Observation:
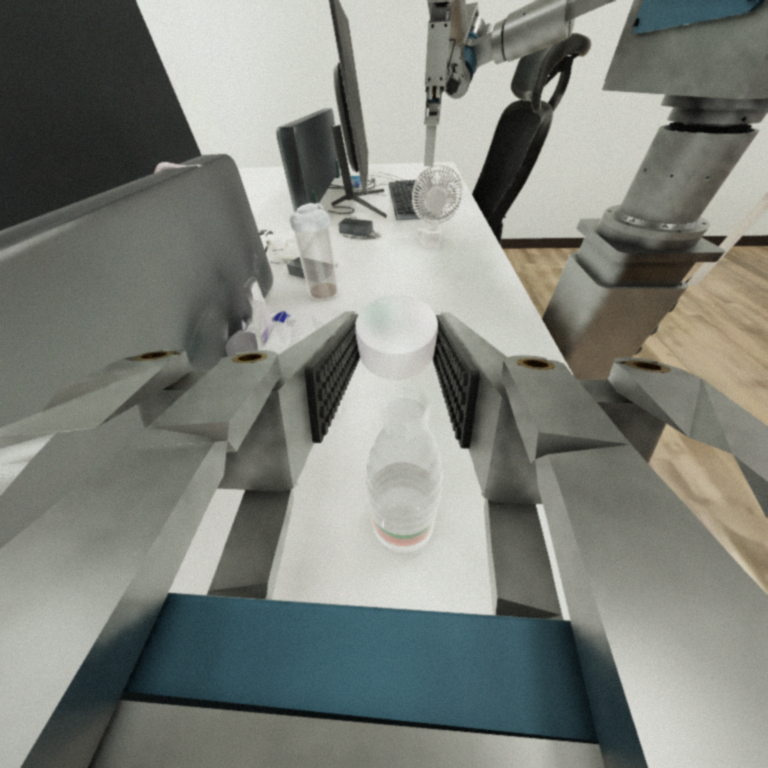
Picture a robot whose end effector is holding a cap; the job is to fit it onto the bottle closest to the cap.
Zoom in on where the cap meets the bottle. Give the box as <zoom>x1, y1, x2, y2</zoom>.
<zoom>290, 290, 450, 450</zoom>
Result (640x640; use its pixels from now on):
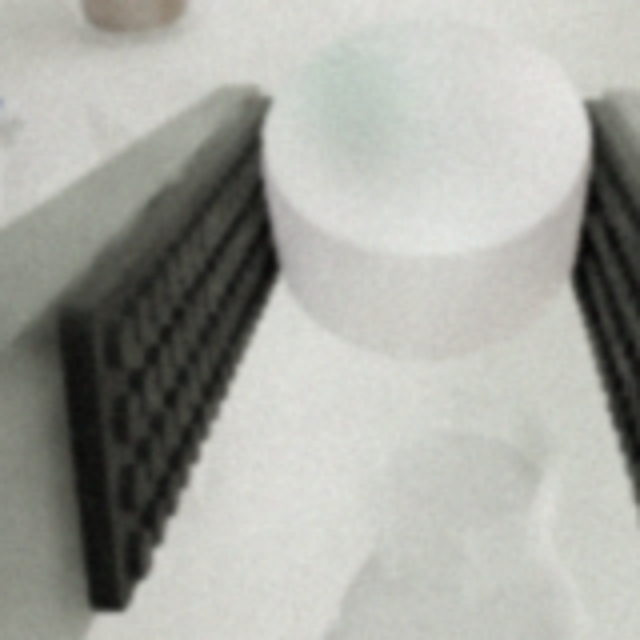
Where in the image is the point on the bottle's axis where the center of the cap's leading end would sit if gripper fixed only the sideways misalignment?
x=466, y=246
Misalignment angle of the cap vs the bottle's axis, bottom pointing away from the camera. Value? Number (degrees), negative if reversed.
11
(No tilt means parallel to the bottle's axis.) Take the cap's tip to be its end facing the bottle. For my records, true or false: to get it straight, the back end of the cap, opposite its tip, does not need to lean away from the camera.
False
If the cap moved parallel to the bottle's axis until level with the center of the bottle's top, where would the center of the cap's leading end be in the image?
x=425, y=452
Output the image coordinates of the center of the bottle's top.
x=459, y=453
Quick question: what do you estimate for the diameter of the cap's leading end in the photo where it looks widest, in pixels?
291 px
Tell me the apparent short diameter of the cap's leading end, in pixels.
227 px
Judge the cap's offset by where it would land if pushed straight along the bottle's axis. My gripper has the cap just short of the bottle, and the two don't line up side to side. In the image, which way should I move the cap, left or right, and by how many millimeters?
Right, 4.6 mm
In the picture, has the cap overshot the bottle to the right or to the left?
It has overshot to the left.
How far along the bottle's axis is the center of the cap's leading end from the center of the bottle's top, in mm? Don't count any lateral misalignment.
36.6 mm
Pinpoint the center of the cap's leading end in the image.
x=425, y=246
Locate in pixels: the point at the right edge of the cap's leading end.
x=572, y=248
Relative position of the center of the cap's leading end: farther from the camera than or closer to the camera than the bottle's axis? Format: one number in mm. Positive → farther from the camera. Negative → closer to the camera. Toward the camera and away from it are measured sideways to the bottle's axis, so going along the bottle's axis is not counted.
0.1
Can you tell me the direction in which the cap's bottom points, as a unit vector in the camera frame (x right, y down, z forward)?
[0.03, 0.54, 0.84]
